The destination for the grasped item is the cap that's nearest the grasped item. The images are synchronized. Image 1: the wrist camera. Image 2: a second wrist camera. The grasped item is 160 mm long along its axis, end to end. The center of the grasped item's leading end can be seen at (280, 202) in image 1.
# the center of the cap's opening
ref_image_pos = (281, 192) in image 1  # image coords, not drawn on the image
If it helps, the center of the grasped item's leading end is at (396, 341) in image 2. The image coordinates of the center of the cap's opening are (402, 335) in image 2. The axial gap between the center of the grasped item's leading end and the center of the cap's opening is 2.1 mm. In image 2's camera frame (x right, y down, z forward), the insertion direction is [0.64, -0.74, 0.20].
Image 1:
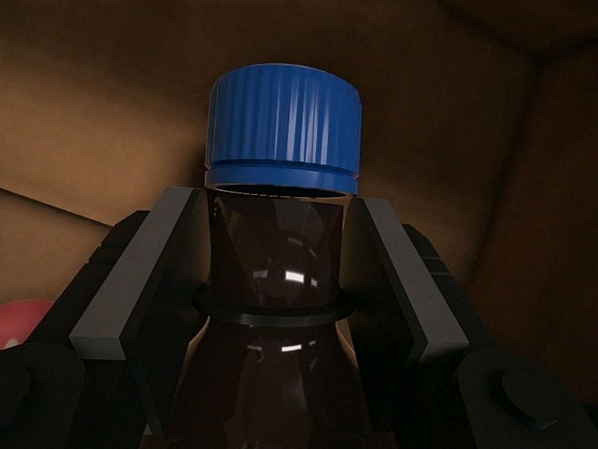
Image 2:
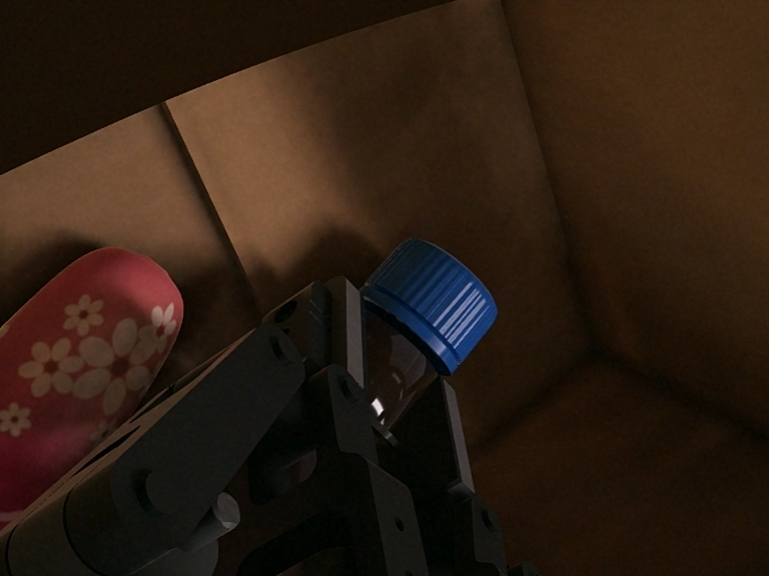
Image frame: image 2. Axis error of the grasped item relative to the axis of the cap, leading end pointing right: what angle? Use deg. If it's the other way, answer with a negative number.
0
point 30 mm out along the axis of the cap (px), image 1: (273, 340)
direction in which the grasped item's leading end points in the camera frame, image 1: [0.06, -1.00, -0.02]
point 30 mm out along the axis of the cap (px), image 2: (319, 432)
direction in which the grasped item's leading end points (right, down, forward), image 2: [0.65, -0.74, 0.20]
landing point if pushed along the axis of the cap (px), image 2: (402, 335)
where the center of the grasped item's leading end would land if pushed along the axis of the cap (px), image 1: (280, 192)
